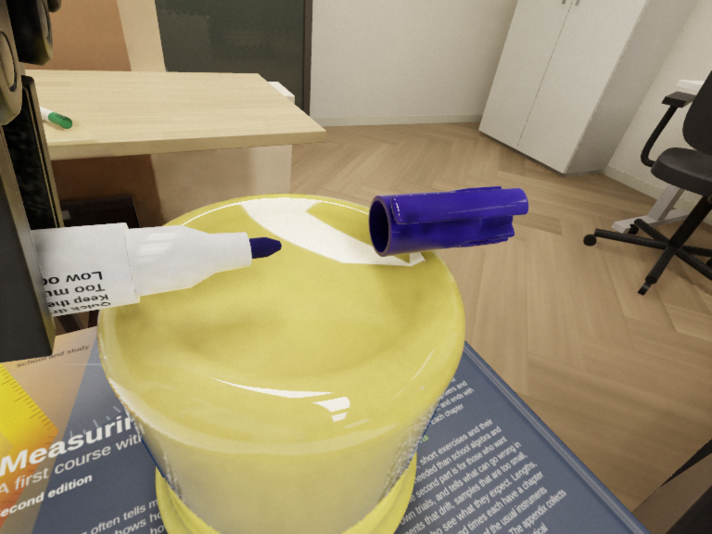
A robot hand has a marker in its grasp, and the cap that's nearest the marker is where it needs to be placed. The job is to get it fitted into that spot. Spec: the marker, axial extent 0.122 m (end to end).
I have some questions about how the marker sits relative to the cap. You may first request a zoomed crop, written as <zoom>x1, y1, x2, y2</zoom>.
<zoom>120, 70, 500, 450</zoom>
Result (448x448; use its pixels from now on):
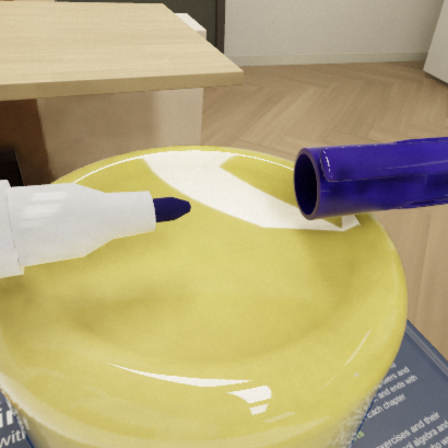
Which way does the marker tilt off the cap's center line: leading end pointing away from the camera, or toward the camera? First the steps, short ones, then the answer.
If it were straight, the marker would be seen about 84° from end-on
It's seen about 74° from end-on
Its tail end leans 84 - 74 = 10° toward the camera, so its leading end points away from the camera
Final answer: away
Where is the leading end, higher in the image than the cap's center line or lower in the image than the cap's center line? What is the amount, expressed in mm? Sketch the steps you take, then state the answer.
Leading end at [191, 206], cap at [305, 184]
Gap along the axis ≈ 25.3 mm
Pushed straight in, it lands at [315, 193]
Its miss has a component of 9.7 px down in the image
Scale that way ≈ 4.78 px/mm
Offset = 9.7 / 4.78 = 2.0 mm
Final answer: lower, 2.0 mm
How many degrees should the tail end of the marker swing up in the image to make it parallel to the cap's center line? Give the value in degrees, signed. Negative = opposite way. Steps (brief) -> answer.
Leading end at [191, 206]
30 mm back along its center line: [4, 228]
If it were straight, that would be at [10, 225]
The difference has a component of 2.6 px down in the image
At about 6.23 px/mm, that's 2.6 / 6.23 = 0.4 mm
Its tail end leans asin(0.4 / 30) = 1° that way, so its leading end points up in the image
Final answer: 1
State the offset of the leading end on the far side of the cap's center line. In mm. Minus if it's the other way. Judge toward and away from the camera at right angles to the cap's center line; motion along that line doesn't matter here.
-5.5
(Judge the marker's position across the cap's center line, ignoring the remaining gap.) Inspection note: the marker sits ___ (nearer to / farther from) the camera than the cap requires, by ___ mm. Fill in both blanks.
Nearer to, 5.5 mm
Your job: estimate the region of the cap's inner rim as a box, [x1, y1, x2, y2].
[294, 153, 317, 214]
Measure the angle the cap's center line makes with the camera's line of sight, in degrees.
69°
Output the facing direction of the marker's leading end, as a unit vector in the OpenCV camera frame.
[0.88, -0.14, 0.45]
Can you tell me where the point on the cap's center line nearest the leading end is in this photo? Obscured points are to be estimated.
[187, 196]
